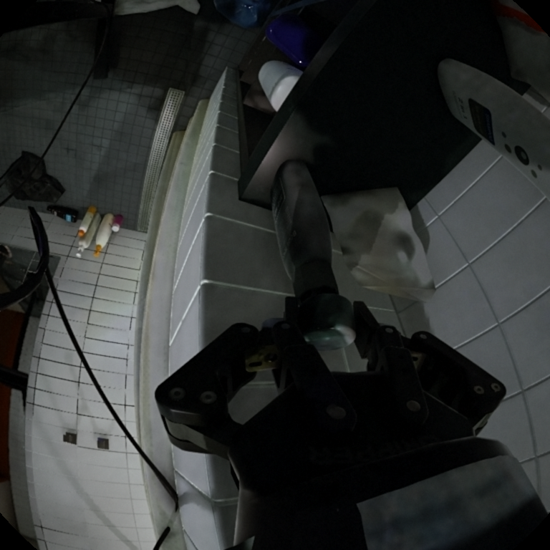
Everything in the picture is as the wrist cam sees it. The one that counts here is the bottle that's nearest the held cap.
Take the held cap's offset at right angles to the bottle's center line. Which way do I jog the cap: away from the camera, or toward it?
away
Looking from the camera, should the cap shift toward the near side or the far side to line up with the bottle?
Far side
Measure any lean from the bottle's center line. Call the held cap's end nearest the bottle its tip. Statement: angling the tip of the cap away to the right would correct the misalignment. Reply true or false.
false
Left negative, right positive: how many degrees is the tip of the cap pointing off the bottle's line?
9.4°
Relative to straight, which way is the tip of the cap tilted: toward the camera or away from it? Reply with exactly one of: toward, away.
away
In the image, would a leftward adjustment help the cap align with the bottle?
Yes
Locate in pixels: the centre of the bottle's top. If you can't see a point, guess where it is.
(318, 297)
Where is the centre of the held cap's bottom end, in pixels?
(325, 308)
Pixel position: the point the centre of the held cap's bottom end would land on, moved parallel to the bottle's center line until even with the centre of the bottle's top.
(321, 293)
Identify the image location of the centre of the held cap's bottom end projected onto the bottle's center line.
(322, 312)
